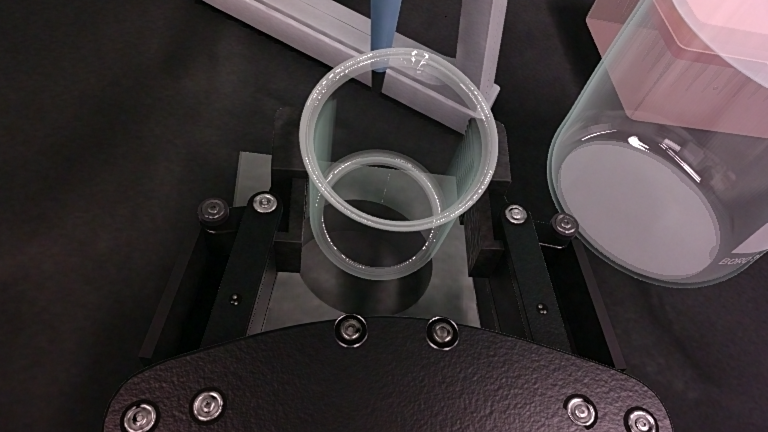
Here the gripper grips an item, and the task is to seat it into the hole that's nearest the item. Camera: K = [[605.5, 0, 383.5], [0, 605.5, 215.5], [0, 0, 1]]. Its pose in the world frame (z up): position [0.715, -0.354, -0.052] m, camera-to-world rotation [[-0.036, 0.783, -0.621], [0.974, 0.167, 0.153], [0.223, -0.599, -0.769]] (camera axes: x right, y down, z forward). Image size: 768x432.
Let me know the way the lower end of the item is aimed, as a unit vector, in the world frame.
[-0.32, 0.10, -0.94]
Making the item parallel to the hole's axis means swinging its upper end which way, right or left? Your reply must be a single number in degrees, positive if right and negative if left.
1
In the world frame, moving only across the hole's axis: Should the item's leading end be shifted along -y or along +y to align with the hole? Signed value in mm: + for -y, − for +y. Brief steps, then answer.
Move right ≈ 0.2 mm, along [0.23, 0.97, 0.00]
Move farther from the camera ≈ -7.7 mm, along [-0.97, 0.23, 0.00]
y: 0.2 × 0.97 + -7.7 × 0.23 = -1.6 mm
Answer: 1.6
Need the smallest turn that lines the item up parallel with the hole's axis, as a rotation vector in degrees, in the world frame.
[-6, -19, 0]
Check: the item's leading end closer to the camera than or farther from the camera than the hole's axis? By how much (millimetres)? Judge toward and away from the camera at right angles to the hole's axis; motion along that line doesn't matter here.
farther, 7.7 mm
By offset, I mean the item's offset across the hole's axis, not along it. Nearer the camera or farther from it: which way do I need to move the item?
Nearer the camera.
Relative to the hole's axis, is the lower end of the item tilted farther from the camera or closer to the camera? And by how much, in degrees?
farther, 20 degrees
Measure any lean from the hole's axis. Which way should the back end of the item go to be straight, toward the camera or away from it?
Away from the camera, by 20°.
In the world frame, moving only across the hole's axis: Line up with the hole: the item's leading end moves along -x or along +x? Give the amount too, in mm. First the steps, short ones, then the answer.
Move right ≈ 0.2 mm, along [0.23, 0.97, 0.00]
Move farther from the camera ≈ -7.7 mm, along [-0.97, 0.23, 0.00]
x: 0.2 × 0.23 + -7.7 × -0.97 = 7.5 mm
Answer: +x, 7.5 mm
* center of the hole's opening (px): [364, 254]
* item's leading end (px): [378, 215]
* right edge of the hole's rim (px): [431, 278]
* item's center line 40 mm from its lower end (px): [396, 151]
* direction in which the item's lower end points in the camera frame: [-0.10, 0.33, 0.94]
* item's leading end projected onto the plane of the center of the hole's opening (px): [371, 233]
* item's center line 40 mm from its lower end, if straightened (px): [418, 104]
